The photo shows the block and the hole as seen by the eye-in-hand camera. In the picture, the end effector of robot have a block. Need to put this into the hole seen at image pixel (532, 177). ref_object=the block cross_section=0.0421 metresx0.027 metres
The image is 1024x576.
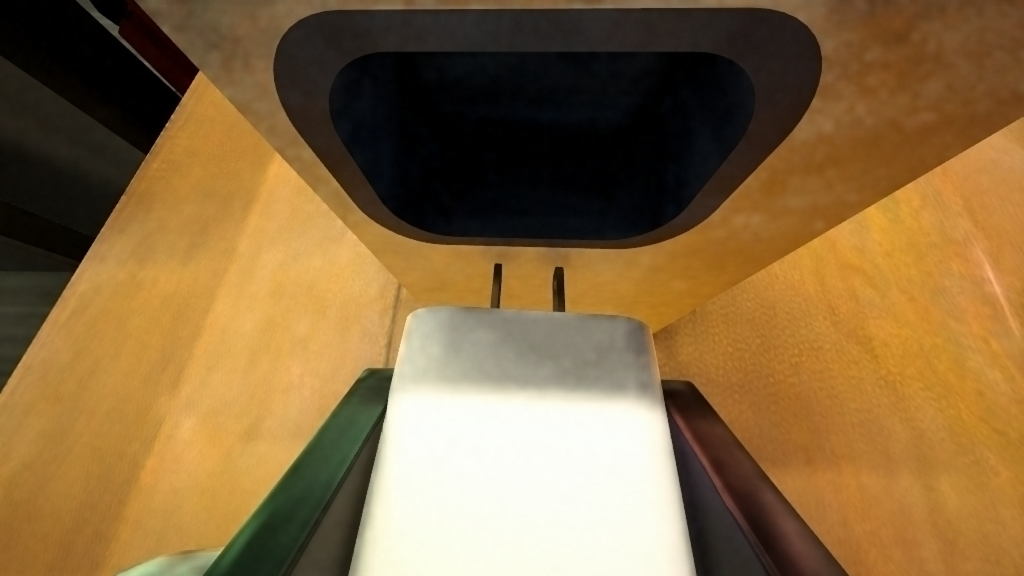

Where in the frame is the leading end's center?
[528, 269]
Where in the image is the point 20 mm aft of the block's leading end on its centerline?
[525, 360]
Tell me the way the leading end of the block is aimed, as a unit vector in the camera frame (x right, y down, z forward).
[0.05, -0.87, 0.49]
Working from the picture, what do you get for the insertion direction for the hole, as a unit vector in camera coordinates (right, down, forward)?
[0.04, -0.93, 0.37]
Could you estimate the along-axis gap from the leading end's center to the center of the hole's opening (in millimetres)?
1
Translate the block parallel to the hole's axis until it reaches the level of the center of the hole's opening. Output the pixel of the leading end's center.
[528, 264]
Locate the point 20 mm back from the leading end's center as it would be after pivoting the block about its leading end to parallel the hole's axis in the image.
[525, 364]
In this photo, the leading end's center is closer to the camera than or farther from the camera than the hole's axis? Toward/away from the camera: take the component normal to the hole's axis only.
Farther
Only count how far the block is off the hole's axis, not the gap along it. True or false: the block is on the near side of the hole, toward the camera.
False
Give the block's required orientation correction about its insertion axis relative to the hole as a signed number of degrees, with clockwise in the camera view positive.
-3°
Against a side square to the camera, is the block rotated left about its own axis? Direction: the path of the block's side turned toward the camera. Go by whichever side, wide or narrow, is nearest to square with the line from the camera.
No
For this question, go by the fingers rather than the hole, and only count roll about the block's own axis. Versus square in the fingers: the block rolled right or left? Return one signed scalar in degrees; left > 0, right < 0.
-1
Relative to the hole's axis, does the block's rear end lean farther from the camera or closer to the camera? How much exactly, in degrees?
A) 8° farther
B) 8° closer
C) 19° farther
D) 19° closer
B
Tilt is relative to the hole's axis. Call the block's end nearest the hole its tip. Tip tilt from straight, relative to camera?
8° away from the camera.
